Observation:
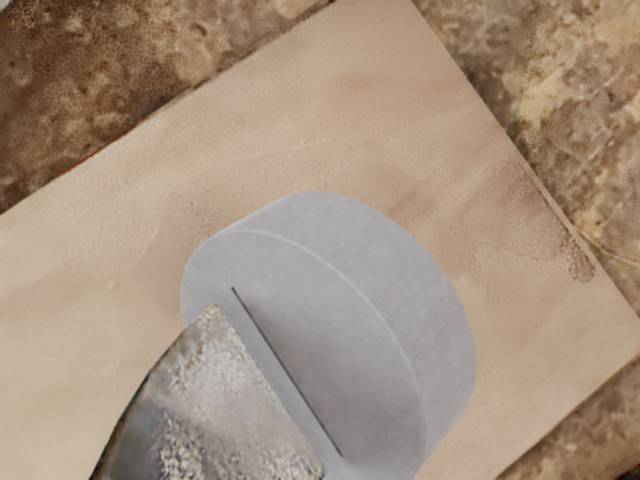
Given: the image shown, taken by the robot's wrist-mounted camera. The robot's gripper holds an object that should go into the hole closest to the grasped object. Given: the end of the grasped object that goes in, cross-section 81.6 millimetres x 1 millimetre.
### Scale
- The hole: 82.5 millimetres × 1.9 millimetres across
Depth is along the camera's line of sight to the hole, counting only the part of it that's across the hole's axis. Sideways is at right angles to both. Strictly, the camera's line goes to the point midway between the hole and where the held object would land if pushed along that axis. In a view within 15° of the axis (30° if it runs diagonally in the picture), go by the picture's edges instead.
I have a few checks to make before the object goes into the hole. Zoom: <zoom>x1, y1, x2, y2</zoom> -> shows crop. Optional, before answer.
<zoom>40, 130, 390, 480</zoom>
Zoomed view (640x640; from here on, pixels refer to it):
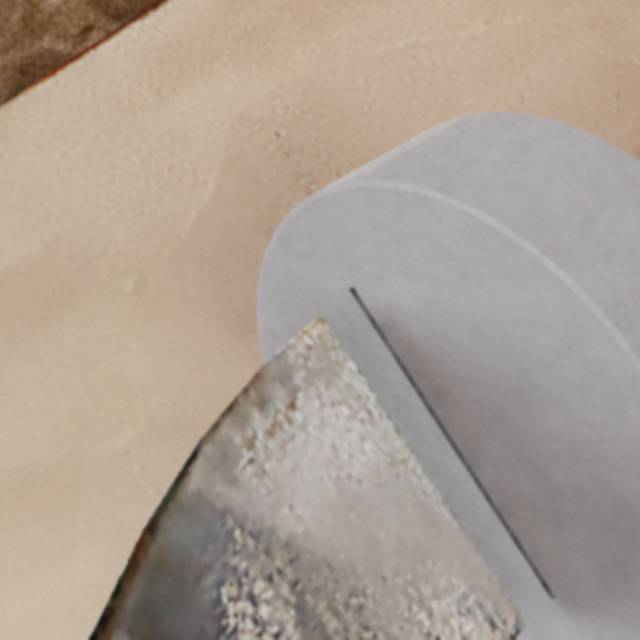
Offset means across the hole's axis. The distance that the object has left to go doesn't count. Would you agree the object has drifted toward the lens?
No
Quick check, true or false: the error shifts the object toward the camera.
False
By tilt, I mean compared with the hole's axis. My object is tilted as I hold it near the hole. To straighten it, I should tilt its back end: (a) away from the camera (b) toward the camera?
a
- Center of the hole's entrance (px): [452, 443]
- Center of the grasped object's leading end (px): [423, 471]
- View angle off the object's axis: 43°
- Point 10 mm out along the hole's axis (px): [422, 468]
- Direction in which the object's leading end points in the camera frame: [0.42, -0.30, 0.85]
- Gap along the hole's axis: 9 mm
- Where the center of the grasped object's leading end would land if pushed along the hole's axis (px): [449, 449]
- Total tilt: 15°
